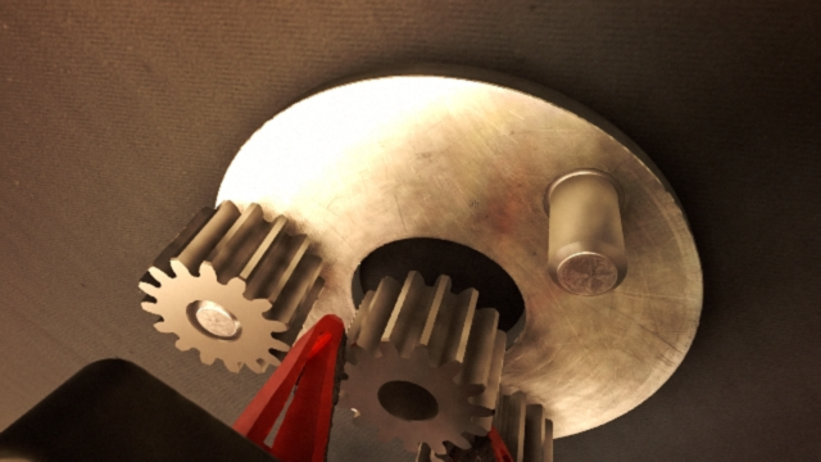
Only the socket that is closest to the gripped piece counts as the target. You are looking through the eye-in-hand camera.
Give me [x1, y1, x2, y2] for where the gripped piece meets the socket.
[230, 102, 590, 462]
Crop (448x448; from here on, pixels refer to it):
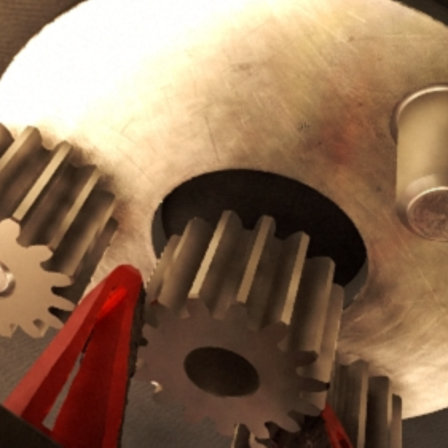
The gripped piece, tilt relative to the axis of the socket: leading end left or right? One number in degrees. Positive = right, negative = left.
2
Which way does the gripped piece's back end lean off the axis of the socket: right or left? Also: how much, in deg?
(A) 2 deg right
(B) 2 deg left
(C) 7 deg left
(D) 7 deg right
B
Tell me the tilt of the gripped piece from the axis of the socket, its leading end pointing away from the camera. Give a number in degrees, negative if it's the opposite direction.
3
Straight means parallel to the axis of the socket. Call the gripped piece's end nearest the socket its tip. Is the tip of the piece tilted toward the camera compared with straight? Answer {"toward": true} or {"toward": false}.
{"toward": false}
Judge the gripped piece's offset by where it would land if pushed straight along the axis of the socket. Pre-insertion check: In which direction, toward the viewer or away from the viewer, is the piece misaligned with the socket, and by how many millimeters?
Away from the viewer, 3 mm
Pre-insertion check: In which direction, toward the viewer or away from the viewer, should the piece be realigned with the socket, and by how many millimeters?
Toward the viewer, 3 mm
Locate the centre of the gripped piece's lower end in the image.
[250, 282]
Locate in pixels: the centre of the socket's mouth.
[256, 256]
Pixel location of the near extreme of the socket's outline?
[277, 174]
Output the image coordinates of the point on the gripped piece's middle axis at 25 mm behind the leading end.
[222, 371]
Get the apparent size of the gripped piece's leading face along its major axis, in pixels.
186 px
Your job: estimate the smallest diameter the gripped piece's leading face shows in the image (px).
129 px
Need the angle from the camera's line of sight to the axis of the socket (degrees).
47 deg
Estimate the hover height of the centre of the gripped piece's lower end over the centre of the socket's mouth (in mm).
5 mm
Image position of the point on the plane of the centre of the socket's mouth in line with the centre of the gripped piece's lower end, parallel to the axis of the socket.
[255, 265]
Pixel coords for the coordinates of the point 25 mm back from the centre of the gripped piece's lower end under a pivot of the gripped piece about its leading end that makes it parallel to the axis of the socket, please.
[226, 376]
